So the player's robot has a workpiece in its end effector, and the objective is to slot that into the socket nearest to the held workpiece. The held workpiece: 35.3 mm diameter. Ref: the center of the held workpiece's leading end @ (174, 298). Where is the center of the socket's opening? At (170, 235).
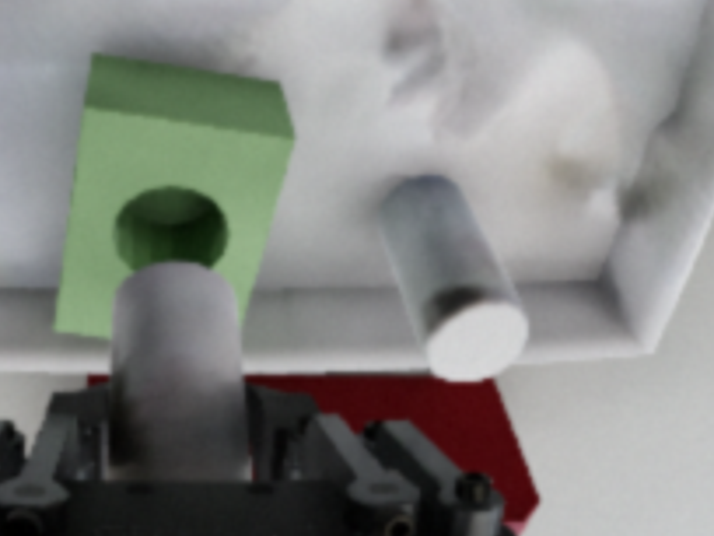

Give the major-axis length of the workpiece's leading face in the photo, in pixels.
119 px
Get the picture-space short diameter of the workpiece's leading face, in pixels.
77 px
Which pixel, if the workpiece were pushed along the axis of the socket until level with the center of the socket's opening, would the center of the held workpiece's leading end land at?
(173, 229)
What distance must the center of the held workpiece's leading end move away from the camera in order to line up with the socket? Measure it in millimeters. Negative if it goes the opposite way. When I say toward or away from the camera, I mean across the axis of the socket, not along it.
2
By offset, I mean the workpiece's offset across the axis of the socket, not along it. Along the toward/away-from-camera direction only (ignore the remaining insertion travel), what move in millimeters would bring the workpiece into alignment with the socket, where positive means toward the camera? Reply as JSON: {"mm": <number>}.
{"mm": -2}
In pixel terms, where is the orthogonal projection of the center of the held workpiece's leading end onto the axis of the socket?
(171, 304)
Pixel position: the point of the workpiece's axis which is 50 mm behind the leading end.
(177, 446)
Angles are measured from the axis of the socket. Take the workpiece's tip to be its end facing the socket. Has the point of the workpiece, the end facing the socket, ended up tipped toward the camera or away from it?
Toward the camera
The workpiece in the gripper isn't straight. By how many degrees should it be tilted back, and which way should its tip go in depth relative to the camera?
9°, tip away from the camera
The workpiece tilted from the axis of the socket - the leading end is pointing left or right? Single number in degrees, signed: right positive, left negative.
0
